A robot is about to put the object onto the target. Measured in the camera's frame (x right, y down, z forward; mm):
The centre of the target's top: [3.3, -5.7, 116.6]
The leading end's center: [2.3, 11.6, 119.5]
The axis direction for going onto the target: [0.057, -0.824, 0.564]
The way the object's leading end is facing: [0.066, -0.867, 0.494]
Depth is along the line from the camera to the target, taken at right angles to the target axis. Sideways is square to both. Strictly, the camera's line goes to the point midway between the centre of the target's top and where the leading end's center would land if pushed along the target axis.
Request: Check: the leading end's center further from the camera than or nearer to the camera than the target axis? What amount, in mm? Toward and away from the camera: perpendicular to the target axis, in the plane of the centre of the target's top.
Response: Further, 12.2 mm

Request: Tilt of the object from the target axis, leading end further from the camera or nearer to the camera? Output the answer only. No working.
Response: Nearer

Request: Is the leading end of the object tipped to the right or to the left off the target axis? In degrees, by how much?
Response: 0°
